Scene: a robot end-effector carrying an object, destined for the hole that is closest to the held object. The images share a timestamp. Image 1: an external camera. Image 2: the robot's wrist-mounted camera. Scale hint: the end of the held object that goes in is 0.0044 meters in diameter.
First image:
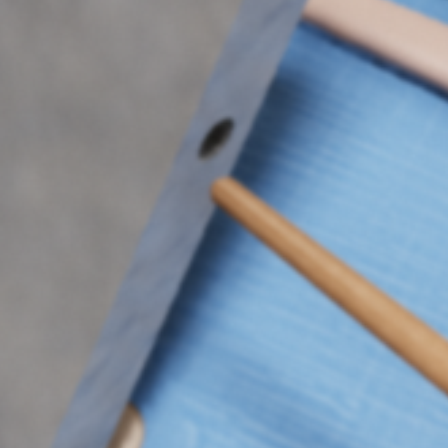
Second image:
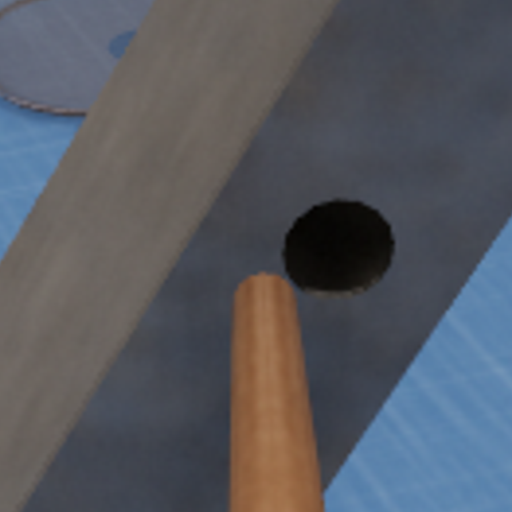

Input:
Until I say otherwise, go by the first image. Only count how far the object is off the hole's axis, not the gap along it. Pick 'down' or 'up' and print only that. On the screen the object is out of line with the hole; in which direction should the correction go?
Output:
up

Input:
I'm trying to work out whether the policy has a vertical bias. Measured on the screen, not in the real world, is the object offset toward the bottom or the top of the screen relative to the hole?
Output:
Bottom

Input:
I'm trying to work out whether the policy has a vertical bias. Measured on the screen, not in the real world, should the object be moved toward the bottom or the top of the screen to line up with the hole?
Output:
Top

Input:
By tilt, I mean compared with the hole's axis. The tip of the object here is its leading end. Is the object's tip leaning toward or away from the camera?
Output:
It's leaning away from the camera.

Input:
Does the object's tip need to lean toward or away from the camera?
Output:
It needs to lean toward the camera.

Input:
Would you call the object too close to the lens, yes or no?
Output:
Yes

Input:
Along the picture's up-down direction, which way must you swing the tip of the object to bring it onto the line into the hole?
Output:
Downward

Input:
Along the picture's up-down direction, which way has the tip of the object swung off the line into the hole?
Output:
Upward
